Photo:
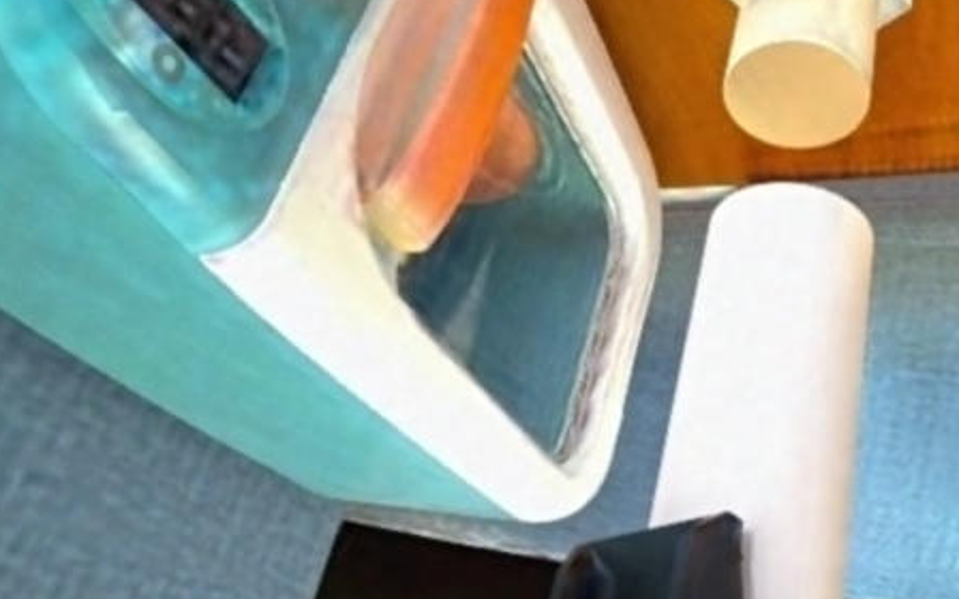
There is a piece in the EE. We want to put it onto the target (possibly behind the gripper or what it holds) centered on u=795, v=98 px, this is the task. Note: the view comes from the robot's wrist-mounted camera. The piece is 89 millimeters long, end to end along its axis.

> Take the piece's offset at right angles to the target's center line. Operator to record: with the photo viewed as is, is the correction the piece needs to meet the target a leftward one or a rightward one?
Leftward
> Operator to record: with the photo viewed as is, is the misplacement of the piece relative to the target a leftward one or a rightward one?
Rightward
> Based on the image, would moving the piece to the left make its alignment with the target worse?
No
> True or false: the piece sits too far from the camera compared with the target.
True
